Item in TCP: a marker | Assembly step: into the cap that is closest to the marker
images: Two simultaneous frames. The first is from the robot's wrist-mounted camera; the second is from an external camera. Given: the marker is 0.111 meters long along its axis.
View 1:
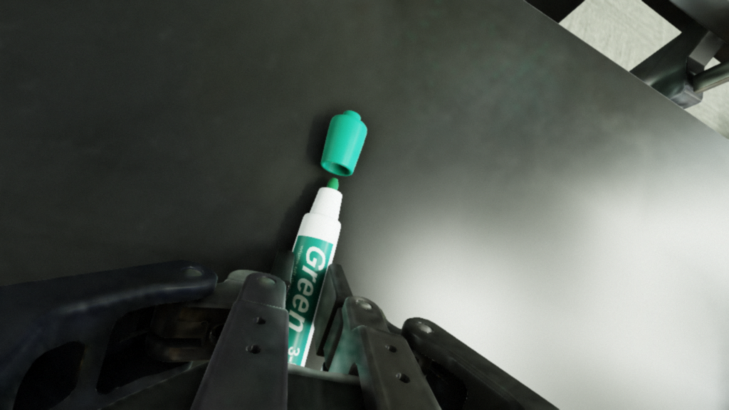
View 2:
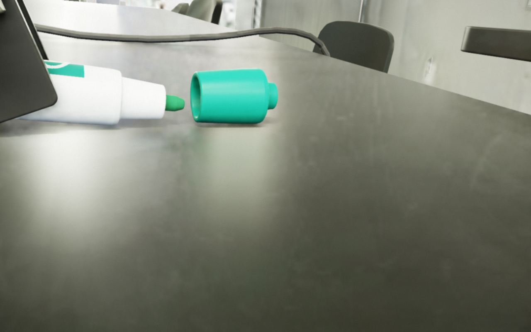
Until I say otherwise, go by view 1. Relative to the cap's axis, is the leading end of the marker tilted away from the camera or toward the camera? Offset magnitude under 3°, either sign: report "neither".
away
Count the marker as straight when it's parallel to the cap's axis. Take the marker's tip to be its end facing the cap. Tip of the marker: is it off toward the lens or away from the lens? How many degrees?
Away from the lens, 5°
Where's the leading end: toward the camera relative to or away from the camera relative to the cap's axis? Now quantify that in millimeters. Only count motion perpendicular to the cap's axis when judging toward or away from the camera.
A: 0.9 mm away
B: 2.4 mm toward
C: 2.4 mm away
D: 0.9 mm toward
C
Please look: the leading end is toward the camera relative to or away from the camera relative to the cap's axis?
away
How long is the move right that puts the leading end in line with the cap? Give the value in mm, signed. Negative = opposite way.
-0.5
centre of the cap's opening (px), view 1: (336, 169)
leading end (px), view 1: (334, 178)
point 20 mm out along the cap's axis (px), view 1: (324, 209)
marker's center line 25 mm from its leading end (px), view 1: (320, 228)
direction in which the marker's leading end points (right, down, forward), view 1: [0.22, -0.91, 0.34]
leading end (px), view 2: (183, 104)
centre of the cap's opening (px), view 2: (195, 97)
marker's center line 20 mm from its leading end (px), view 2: (121, 98)
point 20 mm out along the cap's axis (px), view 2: (133, 96)
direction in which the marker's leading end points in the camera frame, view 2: [0.91, 0.04, 0.41]
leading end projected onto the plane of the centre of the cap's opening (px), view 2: (195, 104)
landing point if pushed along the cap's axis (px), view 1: (337, 171)
